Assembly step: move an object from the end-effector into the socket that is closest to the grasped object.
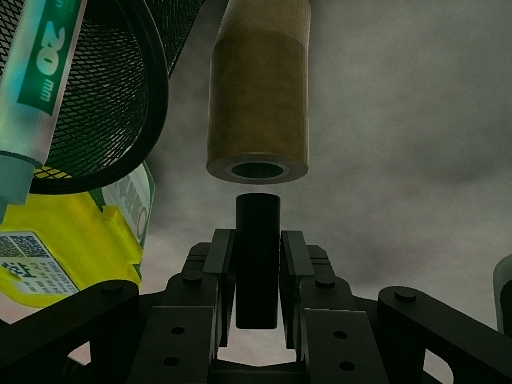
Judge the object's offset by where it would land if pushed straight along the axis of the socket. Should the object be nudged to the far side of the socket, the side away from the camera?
No
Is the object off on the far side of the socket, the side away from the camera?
Yes
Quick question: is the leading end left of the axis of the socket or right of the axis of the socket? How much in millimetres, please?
0.4 mm right
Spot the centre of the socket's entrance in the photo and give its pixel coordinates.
(257, 170)
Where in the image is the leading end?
(258, 198)
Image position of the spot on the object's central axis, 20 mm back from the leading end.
(257, 256)
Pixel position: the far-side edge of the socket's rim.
(257, 178)
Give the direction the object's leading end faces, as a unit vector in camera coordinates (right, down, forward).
[0.02, -0.97, 0.26]
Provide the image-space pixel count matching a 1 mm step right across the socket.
3.0
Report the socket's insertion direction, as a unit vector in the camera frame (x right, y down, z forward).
[0.01, -0.97, 0.26]
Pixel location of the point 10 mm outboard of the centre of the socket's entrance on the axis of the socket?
(257, 200)
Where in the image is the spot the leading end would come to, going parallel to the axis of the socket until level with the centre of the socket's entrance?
(258, 179)
